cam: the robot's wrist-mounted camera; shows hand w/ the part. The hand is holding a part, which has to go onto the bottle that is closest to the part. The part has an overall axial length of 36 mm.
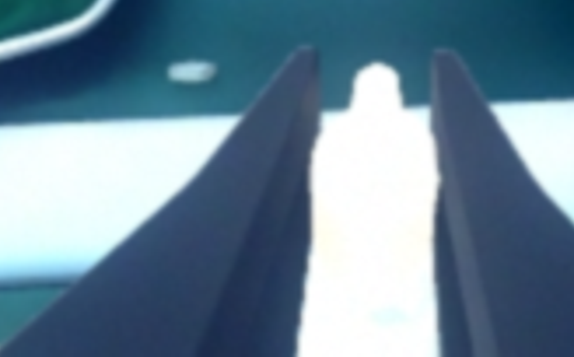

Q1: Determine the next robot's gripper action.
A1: Swing the part's back end 3° away from the camera, pivoting on its lower end. Shift the part 2 mm right and 2 mm toward the camera. Then guide it straight on.
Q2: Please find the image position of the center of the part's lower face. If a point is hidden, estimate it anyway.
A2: (374, 230)
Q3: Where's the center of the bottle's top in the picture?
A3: (388, 287)
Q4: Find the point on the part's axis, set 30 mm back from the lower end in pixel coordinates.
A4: (369, 105)
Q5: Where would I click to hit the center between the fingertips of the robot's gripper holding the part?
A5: (375, 82)
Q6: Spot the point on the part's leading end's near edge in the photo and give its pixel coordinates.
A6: (374, 300)
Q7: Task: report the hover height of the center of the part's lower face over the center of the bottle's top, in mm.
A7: 12 mm
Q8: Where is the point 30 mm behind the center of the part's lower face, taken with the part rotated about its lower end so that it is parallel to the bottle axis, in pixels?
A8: (371, 93)
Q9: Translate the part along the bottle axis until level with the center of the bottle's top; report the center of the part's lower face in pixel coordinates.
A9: (375, 272)
